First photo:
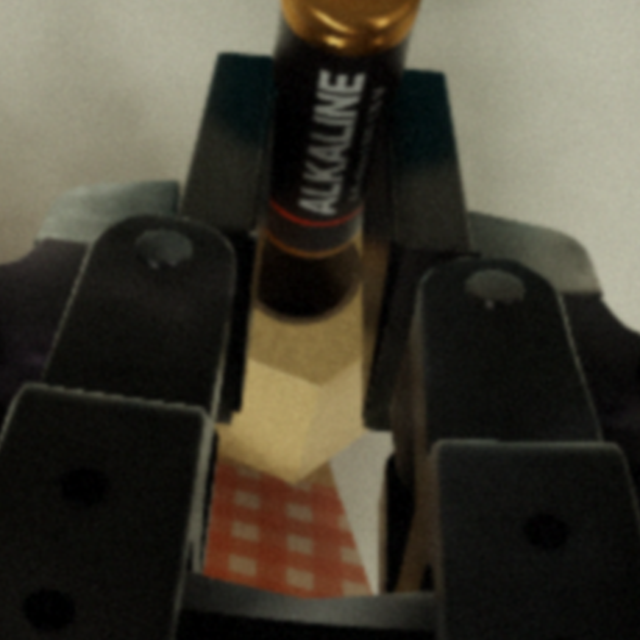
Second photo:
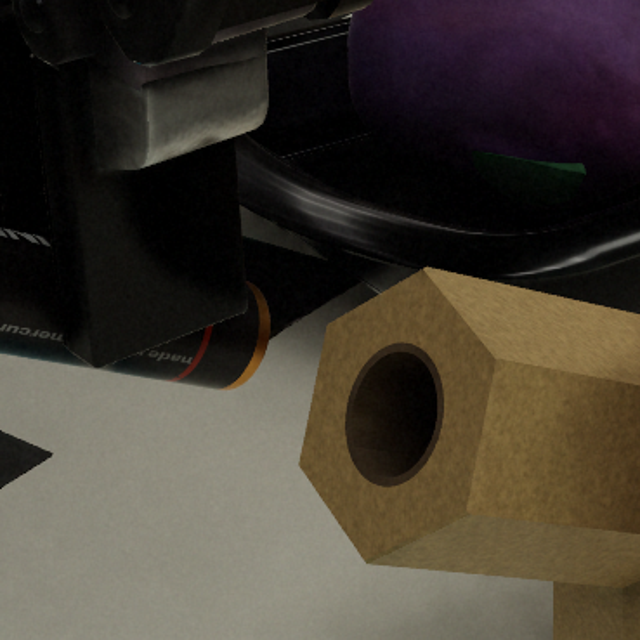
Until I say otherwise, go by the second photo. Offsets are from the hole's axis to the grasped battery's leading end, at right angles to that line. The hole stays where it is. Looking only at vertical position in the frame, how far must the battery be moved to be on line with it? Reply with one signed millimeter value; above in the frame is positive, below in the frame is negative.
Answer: -6.7 mm

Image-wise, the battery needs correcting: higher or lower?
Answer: Lower

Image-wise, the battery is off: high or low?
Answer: High

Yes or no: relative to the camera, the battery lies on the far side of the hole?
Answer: No
